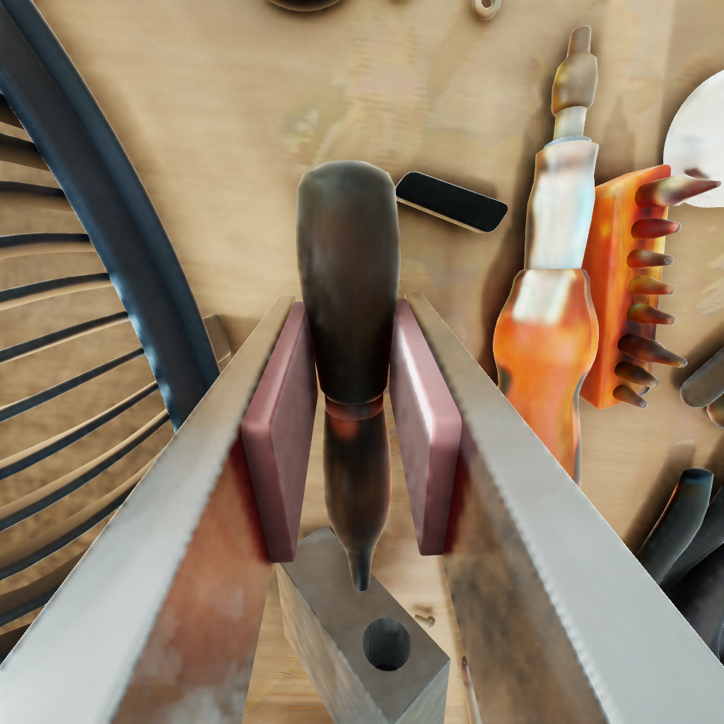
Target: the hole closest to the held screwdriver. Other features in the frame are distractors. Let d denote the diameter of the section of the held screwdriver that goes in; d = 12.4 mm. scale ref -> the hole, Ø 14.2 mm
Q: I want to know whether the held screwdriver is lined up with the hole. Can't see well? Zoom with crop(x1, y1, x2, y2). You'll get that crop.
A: crop(200, 360, 550, 710)
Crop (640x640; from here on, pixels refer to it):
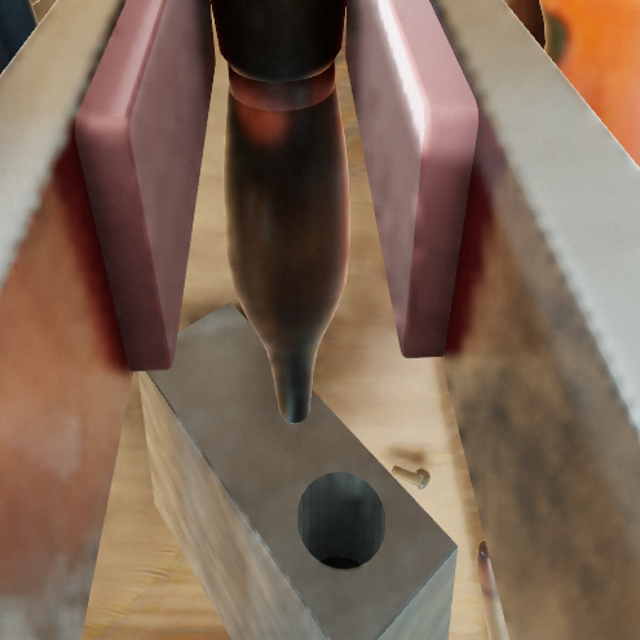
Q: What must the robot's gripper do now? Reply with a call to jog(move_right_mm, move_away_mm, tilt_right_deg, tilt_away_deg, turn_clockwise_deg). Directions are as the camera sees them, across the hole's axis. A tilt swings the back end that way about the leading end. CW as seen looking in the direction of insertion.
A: jog(7.3, -2.4, 1, 2, 0)
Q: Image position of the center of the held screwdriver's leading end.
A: (294, 413)
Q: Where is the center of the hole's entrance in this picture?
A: (341, 517)
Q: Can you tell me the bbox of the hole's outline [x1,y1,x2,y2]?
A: [296, 471, 385, 569]
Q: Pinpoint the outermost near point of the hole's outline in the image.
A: (343, 569)
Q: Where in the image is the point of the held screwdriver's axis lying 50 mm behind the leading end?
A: (284, 135)
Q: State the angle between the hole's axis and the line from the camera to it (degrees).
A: 32°
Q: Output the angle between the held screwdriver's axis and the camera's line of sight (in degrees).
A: 36°
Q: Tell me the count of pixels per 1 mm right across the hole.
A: 6.2
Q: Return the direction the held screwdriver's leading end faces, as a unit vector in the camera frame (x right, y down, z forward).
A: [0.02, 0.93, 0.36]
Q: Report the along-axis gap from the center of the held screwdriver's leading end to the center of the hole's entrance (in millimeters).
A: 19.6 mm
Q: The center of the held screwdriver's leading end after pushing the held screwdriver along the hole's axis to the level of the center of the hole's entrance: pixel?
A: (296, 500)
